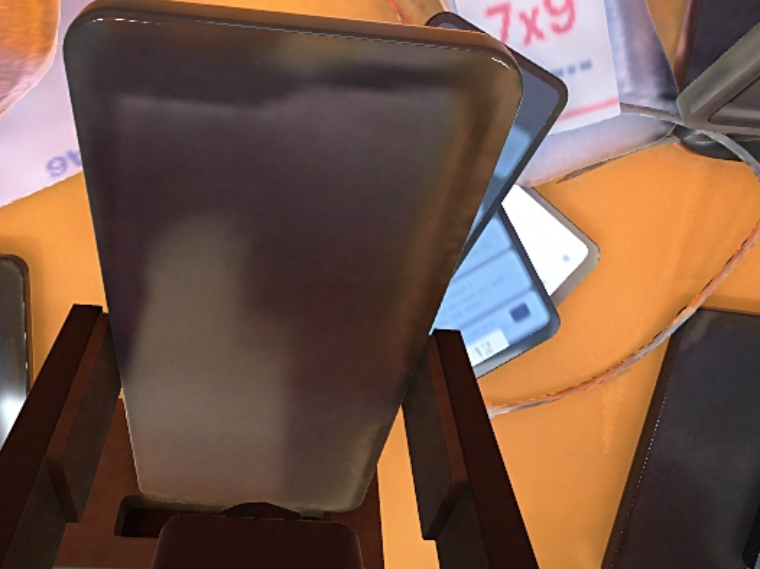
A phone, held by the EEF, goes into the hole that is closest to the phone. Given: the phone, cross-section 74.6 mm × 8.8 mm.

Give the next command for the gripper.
Tilt the phone's rear end 6 degrees toward the bottom of the picture, pivoting on its leading end. Shift the phone 9 mm left. Then push it straight in.
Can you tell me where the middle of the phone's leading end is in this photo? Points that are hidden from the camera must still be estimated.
[251, 495]
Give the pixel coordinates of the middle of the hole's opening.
[225, 520]
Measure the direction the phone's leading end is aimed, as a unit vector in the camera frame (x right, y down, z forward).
[-0.10, 0.77, 0.63]
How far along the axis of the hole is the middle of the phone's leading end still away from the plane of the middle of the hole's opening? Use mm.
Hard to tell from nearly end-on: roughly 15 to 40 mm. A side view would help.
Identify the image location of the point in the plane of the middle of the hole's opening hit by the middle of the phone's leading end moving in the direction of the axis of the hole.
[249, 516]
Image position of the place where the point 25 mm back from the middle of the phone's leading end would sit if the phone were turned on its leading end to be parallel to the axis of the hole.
[255, 469]
